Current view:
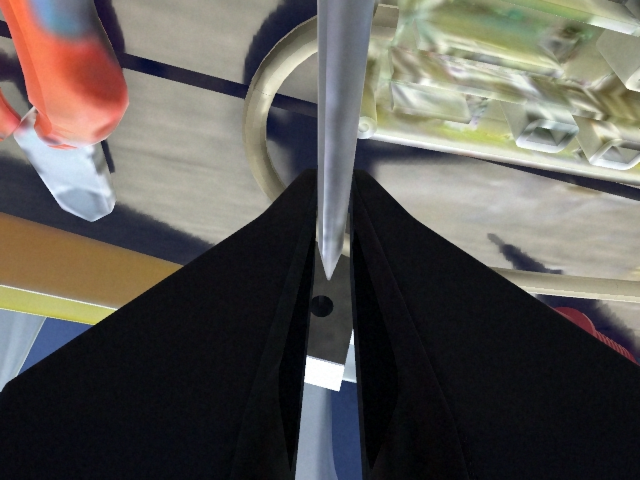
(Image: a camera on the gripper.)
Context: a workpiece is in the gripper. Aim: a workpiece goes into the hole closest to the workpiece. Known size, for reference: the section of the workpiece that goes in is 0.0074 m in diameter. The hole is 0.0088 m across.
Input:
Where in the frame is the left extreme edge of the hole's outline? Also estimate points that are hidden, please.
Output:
(309, 305)
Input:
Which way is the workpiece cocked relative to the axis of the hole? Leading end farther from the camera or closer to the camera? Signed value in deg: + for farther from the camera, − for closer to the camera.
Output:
+1
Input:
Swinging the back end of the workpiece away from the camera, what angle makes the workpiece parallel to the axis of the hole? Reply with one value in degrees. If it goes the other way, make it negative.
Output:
+1
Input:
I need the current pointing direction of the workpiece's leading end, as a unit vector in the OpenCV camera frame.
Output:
[-0.01, 0.57, 0.82]
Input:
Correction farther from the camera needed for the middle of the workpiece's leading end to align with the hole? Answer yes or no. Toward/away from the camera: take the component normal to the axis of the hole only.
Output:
No
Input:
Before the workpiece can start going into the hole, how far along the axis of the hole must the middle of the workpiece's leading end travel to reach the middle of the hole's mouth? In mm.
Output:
15 mm
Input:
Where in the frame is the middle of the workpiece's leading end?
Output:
(328, 279)
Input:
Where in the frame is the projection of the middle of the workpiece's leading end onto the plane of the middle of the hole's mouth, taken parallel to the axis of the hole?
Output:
(327, 299)
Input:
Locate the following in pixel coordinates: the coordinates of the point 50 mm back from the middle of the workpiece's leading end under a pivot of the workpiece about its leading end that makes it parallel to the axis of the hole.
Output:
(336, 169)
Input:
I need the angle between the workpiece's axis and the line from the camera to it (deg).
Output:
29°
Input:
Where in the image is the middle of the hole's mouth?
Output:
(321, 306)
